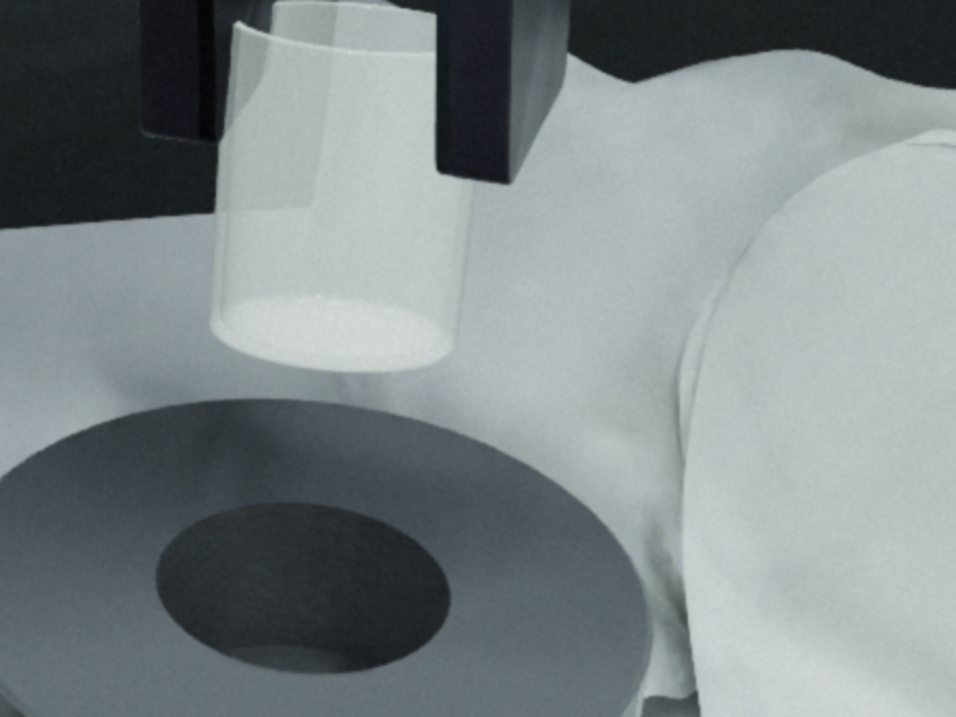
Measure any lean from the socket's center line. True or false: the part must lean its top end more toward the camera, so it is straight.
True
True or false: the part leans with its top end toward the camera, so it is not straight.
False
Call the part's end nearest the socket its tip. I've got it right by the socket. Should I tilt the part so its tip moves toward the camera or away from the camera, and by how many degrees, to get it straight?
Tip away from the camera, 16°
